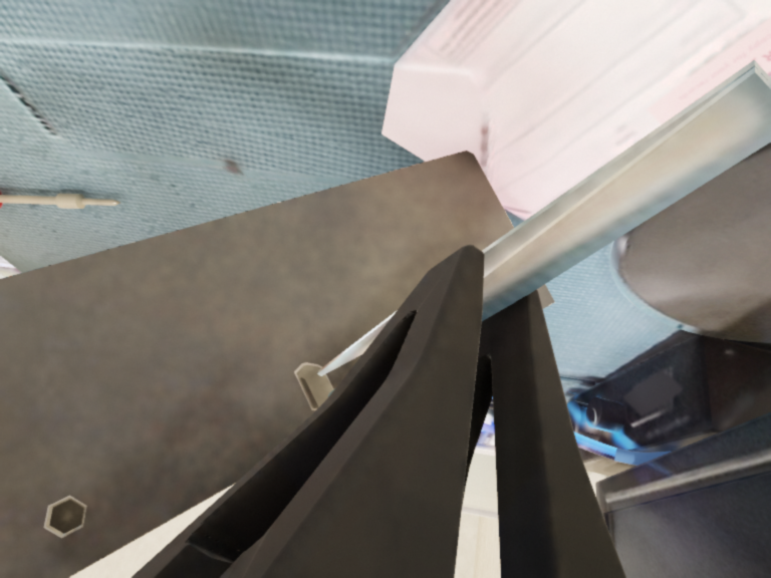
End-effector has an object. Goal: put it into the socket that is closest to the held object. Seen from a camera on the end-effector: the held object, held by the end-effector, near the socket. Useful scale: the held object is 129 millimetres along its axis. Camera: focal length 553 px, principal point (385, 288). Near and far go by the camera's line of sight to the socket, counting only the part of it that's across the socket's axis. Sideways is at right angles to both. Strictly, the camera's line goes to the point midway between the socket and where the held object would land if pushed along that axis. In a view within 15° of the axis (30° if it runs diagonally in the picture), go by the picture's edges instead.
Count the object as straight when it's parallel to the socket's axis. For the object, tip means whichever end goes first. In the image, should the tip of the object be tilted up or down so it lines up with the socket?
up

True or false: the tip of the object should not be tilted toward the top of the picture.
False

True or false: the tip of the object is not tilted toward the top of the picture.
True

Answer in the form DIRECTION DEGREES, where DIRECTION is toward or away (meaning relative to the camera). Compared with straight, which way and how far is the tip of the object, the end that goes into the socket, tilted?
toward 3.0
